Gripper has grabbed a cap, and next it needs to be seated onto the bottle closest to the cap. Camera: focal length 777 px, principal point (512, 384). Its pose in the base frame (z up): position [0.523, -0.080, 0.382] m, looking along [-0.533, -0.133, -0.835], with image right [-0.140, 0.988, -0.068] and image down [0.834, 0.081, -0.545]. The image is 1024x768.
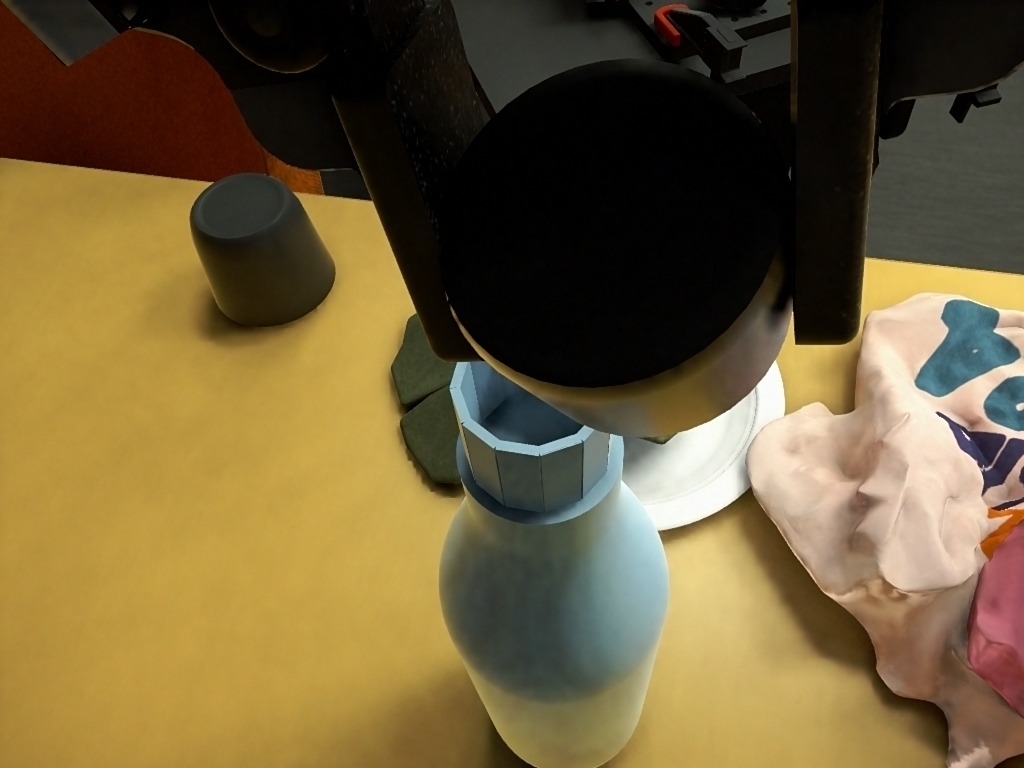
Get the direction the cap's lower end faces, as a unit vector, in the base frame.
[-0.38, 0.21, -0.90]
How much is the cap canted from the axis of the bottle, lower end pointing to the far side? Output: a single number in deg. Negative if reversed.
22
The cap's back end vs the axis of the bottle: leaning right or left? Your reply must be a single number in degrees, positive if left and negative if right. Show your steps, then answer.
Lower end at (644, 299)
20 mm back along its center line: (615, 245)
If it were straight, that would be at (657, 185)
The difference has a component of 43.4 px left
At about 9.14 px/mm, that's 43.4 / 9.14 = 4.7 mm
Its back end leans asin(4.7 / 20) = 14° that way, so its lower end points right
So: 14
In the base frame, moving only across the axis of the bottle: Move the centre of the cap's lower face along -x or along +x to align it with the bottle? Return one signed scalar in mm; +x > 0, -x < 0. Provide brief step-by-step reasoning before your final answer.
Move right ≈ -17.3 mm, along [-0.09, 1.00, 0.00]
Move to the far side ≈ 14.4 mm, along [-1.00, -0.09, 0.00]
x: -17.3 × -0.09 + 14.4 × -1.0 = -12.8 mm
So: -12.8
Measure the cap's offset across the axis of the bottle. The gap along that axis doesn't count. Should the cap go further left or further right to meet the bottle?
left
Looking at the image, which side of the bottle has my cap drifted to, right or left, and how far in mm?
Right, 17.3 mm
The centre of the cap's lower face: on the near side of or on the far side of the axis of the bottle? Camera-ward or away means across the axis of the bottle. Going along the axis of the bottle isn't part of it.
near side
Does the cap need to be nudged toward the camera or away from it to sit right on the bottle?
Away from it
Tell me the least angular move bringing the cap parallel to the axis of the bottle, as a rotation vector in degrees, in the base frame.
[-12, -22, 0]
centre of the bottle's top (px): (533, 381)
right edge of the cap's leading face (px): (793, 288)
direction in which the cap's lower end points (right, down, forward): [0.32, 0.19, 0.93]
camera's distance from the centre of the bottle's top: 14.8 cm
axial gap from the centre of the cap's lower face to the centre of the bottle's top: 42.2 mm
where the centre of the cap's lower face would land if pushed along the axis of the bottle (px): (626, 449)
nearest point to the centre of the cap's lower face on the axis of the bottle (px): (520, 222)
